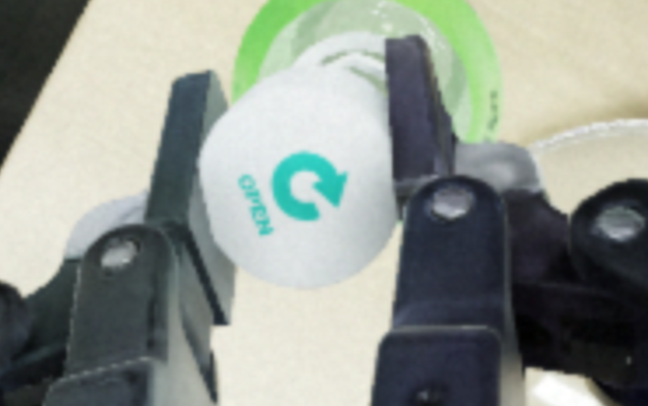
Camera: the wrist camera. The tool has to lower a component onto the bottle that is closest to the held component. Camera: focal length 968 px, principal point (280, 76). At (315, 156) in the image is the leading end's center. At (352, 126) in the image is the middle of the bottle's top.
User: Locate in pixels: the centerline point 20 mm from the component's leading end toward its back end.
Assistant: (298, 187)

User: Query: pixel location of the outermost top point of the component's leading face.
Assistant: (314, 63)

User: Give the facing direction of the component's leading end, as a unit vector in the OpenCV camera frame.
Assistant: [0.15, -0.14, 0.98]

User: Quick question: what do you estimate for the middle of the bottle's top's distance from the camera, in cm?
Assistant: 17.7 cm

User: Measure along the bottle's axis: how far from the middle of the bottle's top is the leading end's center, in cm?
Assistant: Unclear from nearly end-on: roughly 1.60 to 3.50 cm. A side view would help.

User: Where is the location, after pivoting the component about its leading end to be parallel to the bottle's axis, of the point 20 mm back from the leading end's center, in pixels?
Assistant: (301, 180)

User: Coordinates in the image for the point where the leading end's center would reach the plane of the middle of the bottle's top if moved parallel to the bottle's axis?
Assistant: (326, 136)

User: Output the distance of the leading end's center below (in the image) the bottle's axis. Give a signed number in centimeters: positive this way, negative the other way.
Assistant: 0.19

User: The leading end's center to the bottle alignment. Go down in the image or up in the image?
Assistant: up

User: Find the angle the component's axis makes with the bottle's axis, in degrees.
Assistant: 3°
